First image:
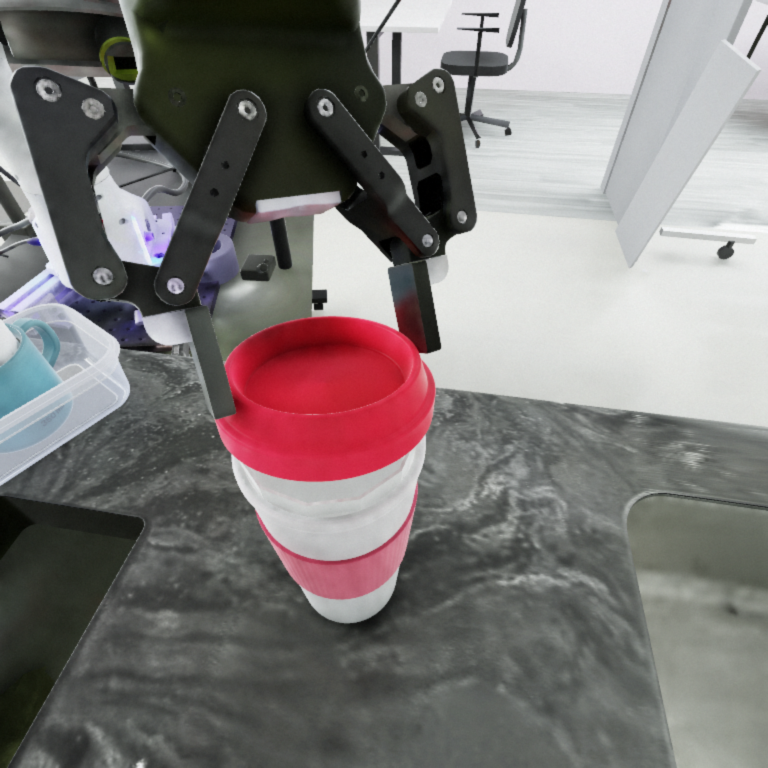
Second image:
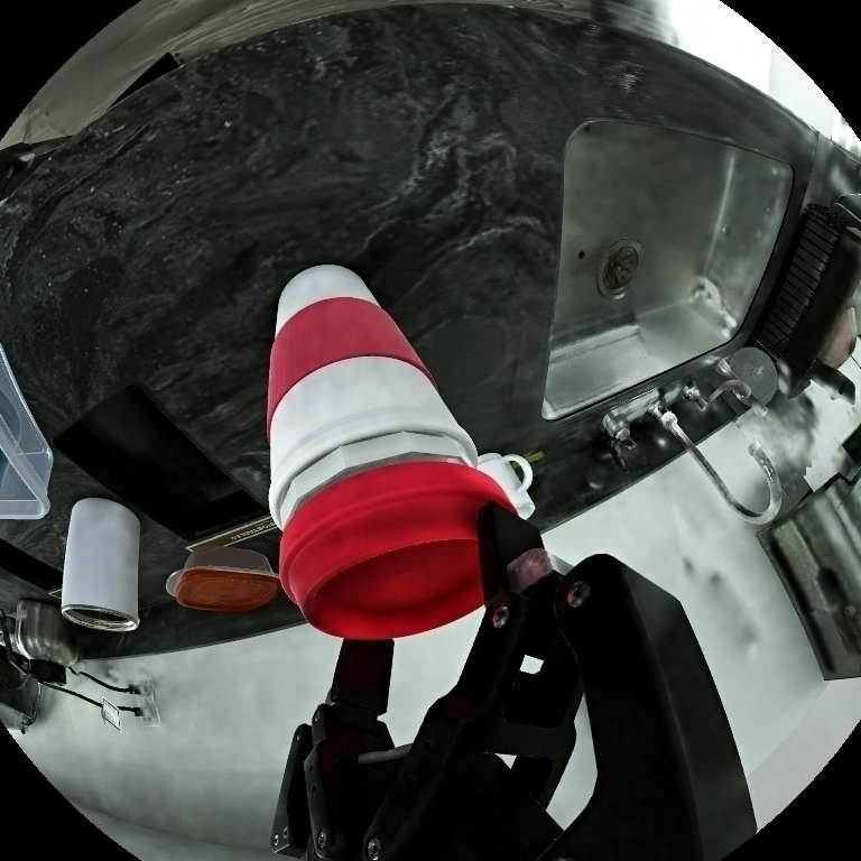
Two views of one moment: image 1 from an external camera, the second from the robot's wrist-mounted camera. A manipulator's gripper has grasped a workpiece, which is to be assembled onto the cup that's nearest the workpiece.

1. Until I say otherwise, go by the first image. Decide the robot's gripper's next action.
Swing the workpiece's tail end 3 degrees left and 11 degrees to the near side, pivoting on its leading end. Then guide it straight on.
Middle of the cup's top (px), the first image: (327, 424)
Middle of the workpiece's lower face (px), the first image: (327, 404)
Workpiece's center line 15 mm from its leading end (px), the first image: (325, 374)
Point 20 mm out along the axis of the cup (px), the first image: (323, 394)
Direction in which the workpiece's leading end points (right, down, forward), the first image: [0.00, 0.83, 0.56]
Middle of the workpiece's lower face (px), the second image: (399, 547)
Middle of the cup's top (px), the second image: (385, 516)
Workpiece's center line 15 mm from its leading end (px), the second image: (409, 580)
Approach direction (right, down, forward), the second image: [-0.34, -0.73, 0.59]
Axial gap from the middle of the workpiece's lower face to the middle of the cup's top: 14.5 mm
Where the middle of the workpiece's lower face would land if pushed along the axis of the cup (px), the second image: (388, 515)
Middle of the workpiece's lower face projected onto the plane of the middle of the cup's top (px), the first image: (330, 425)
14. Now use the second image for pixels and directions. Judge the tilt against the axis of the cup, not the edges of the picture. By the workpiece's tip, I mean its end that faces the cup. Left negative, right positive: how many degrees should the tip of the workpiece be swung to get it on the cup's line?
-3°
